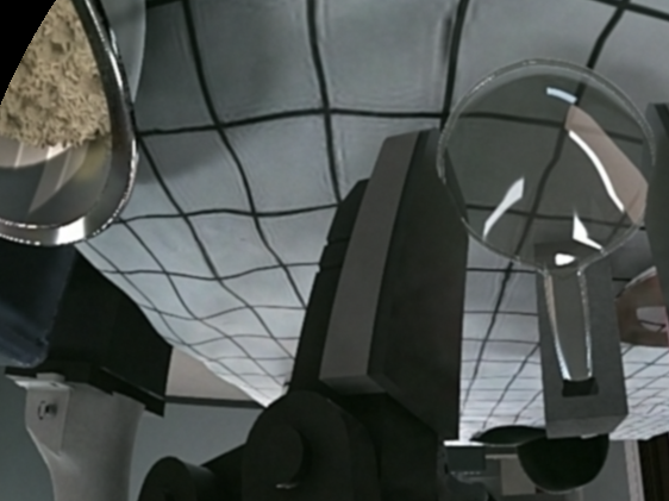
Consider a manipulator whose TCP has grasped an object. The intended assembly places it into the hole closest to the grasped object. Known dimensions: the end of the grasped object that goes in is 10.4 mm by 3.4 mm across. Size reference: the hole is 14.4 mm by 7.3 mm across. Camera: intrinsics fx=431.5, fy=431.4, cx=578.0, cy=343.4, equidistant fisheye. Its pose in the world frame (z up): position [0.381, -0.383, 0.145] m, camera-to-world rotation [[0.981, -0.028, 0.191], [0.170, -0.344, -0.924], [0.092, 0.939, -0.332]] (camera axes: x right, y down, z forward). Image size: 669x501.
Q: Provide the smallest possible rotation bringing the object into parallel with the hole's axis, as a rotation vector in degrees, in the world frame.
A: [1, 0, -5]
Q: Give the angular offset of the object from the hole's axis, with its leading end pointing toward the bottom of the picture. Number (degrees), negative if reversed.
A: 0.4
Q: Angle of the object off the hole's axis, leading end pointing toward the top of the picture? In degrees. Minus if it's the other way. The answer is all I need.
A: -0.4
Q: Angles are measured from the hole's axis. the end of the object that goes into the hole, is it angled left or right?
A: right
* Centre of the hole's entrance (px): [579, 387]
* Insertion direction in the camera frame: [-0.05, 0.34, 0.94]
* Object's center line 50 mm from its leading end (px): [571, 326]
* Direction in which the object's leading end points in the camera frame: [0.03, 0.34, 0.94]
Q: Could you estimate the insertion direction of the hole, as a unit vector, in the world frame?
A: [0.12, -0.99, 0.00]
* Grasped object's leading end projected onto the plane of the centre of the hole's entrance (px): [577, 379]
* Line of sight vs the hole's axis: 14.3°
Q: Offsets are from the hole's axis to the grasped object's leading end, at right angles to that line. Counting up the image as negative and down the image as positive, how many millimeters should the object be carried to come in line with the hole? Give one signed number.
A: +3.0 mm
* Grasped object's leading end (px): [578, 377]
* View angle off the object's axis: 15.9°
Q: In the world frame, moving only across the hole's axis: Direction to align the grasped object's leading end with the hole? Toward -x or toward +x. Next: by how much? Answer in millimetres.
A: +x, 0.6 mm
